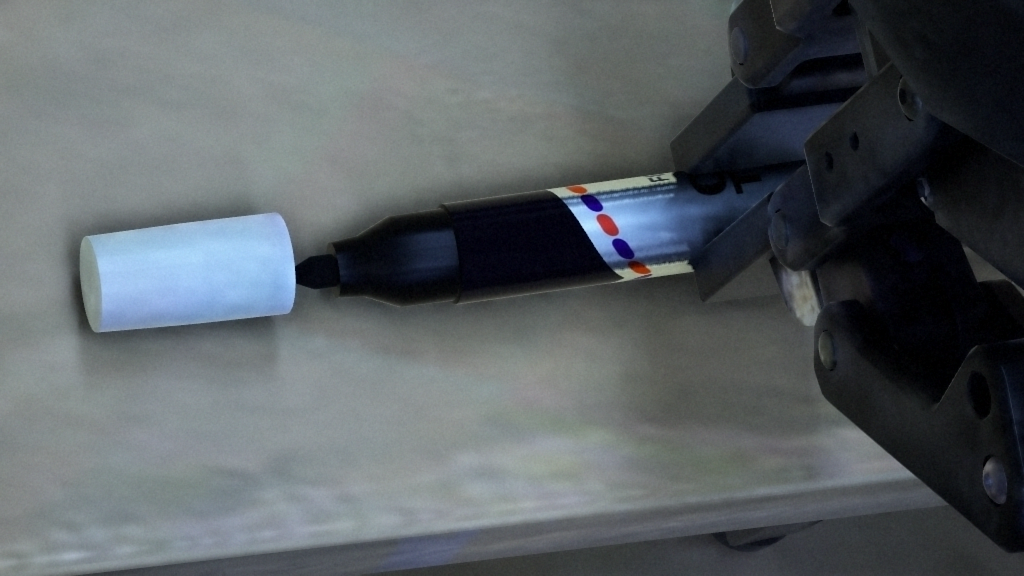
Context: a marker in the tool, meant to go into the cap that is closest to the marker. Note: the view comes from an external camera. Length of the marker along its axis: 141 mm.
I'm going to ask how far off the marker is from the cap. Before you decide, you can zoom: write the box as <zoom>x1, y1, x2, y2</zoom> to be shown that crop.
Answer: <zoom>160, 140, 480, 460</zoom>
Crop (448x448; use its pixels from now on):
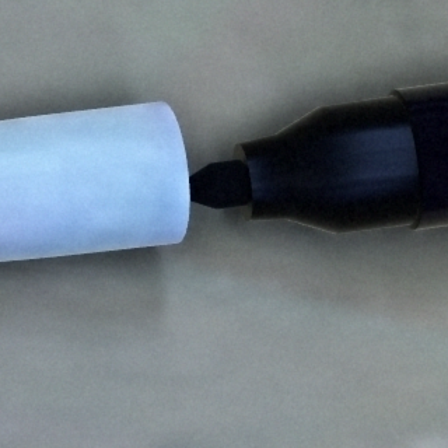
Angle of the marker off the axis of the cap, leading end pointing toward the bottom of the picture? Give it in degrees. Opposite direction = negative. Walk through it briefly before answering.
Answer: Leading end at (181, 190)
20 mm back along its center line: (371, 164)
If it were straight, that would be at (368, 169)
The difference has a component of 4.6 px toward the top of the picture
At about 9.74 px/mm, that's 4.6 / 9.74 = 0.5 mm
Its back end leans asin(0.5 / 20) = 1° that way, so its leading end points toward the bottom of the picture
So: +1
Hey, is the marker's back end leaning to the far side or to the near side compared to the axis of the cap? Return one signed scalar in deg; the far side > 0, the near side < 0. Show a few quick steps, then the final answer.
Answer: Leading end at (181, 190)
20 mm back along its center line: (371, 164)
If it were straight, that would be at (368, 169)
The difference has a component of 3.7 px to the near side
At about 2.95 px/mm, that's 3.7 / 2.95 = 1.3 mm
Its back end leans asin(1.3 / 20) = 4° that way, so its leading end points to the far side
So: -4
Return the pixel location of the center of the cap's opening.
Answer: (169, 172)
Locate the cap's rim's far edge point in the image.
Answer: (151, 174)
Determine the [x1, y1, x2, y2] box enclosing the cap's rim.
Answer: [150, 103, 189, 241]
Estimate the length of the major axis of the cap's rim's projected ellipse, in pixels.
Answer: 138 px
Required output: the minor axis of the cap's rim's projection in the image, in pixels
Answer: 36 px
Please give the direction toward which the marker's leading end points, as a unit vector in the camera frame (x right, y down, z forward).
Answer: [-0.95, 0.13, -0.27]
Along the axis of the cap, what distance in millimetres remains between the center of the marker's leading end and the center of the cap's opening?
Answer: 1.4 mm
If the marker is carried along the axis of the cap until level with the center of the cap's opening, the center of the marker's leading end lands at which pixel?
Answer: (168, 192)
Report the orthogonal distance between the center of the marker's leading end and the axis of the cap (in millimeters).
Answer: 2.3 mm
